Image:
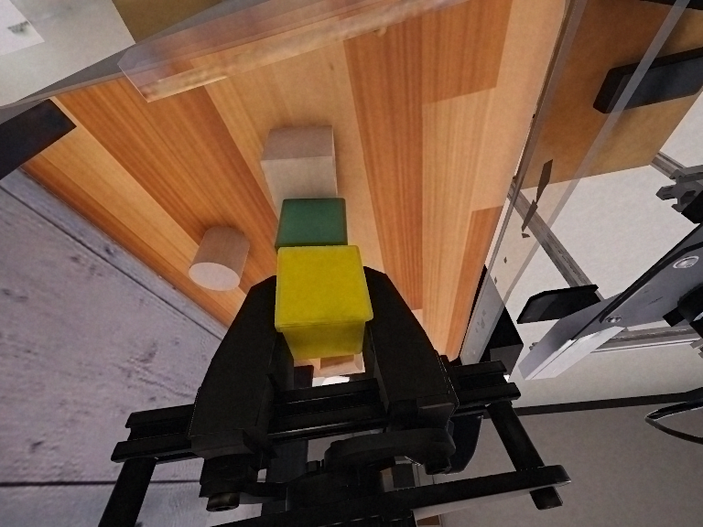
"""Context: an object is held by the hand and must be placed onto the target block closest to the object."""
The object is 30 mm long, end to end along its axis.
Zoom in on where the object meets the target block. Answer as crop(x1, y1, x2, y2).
crop(230, 200, 400, 370)
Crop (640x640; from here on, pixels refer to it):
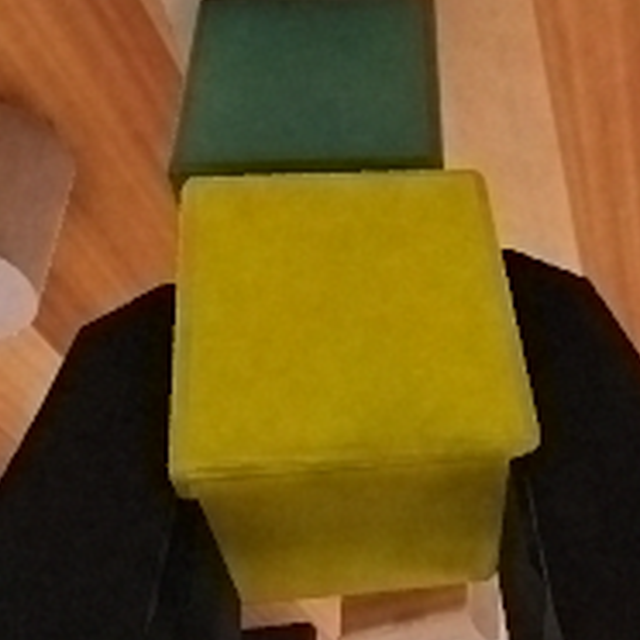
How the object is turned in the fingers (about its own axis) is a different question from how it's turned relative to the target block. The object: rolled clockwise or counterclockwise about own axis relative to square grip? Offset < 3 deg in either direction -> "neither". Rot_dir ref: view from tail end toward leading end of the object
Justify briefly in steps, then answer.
Across its leading end, its midline runs from (195, 266) to (469, 253)
Square in the fingers, that would run from (197, 274) to (470, 246)
So it's rolled about 5° clockwise
=> clockwise
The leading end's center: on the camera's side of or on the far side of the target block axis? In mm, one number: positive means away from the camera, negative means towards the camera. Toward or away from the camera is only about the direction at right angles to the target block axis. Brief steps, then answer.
Leading end at (335, 259), target block at (318, 260)
Gap along the axis ≈ 3.2 mm
Pushed straight on, it lands at (336, 236)
Its miss has a component of 25.2 px towards the camera
Scale that way ≈ 5.84 px/mm
Offset = 25.2 / 5.84 = 4.3 mm
=> -4.3
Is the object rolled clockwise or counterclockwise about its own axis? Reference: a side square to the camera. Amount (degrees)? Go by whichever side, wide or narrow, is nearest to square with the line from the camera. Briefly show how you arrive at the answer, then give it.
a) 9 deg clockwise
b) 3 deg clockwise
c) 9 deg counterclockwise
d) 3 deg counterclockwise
Across its leading end, its midline runs from (195, 266) to (469, 253)
Square to the camera, that would run from (196, 271) to (470, 249)
So it's rolled about 3° clockwise
=> b
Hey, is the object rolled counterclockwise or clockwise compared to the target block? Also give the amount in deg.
clockwise, 5 deg
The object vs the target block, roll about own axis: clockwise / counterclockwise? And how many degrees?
clockwise, 5 deg
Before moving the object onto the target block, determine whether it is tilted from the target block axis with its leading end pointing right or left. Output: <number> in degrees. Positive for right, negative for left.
-5
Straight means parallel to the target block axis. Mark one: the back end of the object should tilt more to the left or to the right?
left
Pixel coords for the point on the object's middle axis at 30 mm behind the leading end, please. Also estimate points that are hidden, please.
(357, 532)
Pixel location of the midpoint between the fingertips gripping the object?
(345, 344)
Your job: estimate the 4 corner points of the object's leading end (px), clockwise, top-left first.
(180, 171), (486, 162), (456, 328), (207, 342)
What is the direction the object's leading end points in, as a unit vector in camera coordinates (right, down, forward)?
[-0.14, -0.76, 0.63]
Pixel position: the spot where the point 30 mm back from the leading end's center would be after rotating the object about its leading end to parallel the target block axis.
(324, 534)
